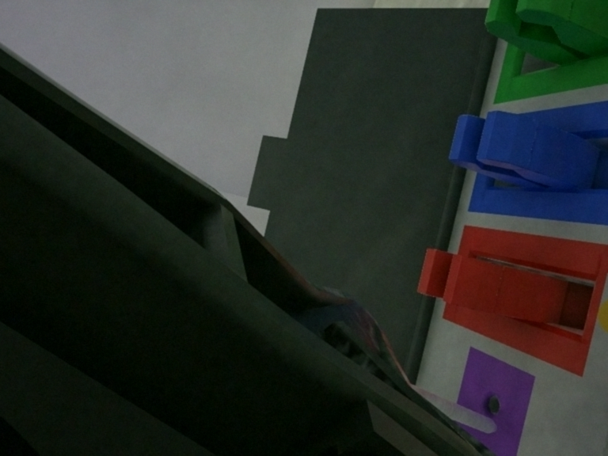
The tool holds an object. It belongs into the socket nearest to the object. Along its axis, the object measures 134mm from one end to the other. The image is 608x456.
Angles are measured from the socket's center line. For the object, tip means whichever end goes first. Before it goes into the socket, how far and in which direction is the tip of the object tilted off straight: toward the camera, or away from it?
20° away from the camera
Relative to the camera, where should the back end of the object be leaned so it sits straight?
Away from the camera
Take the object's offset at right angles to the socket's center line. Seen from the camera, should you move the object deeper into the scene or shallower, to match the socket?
Deeper
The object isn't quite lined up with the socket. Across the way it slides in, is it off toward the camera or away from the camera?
toward
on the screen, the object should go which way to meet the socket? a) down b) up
b
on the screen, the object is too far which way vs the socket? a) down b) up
a
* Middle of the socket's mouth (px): (489, 404)
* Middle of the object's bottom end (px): (493, 427)
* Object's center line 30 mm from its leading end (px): (448, 409)
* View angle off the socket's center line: 47°
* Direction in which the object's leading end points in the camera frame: [0.69, 0.42, 0.59]
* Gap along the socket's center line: 6 mm
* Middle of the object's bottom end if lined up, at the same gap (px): (477, 403)
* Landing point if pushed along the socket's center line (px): (505, 428)
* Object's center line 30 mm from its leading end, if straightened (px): (423, 421)
